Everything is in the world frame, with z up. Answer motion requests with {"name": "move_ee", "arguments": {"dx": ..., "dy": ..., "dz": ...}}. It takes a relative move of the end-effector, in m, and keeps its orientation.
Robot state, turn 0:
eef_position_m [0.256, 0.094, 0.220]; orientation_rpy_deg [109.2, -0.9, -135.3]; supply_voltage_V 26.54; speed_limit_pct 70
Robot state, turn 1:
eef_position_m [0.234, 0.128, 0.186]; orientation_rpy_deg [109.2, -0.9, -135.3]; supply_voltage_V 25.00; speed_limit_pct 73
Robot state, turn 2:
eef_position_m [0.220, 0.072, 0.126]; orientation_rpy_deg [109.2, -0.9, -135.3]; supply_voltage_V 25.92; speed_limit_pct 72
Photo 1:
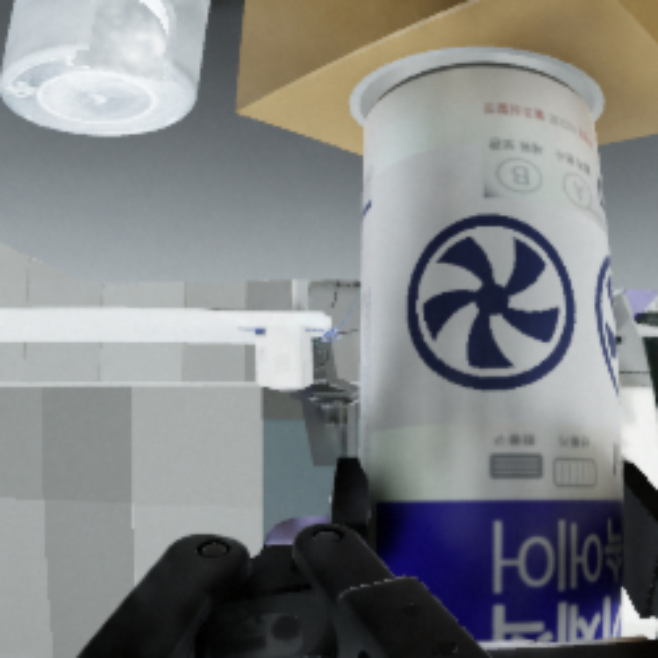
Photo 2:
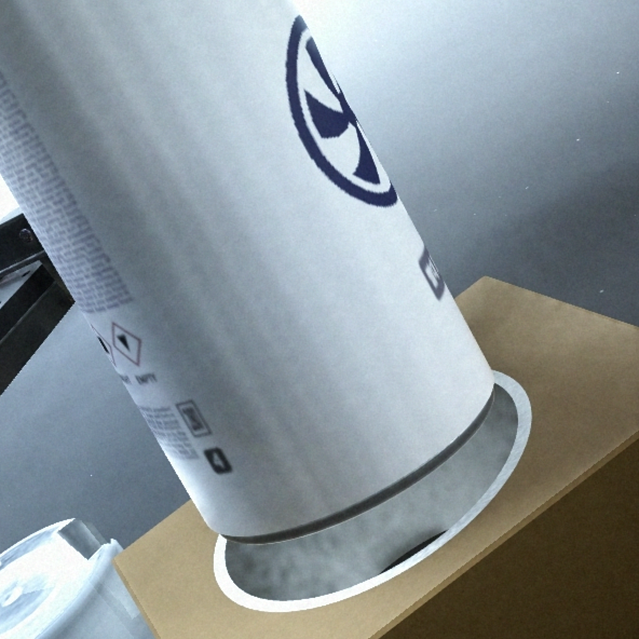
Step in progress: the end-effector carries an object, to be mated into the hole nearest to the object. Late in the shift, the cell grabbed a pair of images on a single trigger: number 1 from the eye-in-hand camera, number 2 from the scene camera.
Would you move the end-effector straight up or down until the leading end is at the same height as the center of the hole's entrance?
{"name": "move_ee", "arguments": {"dx": 0.000, "dy": 0.000, "dz": -0.006}}
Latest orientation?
[109.2, -0.9, -135.3]
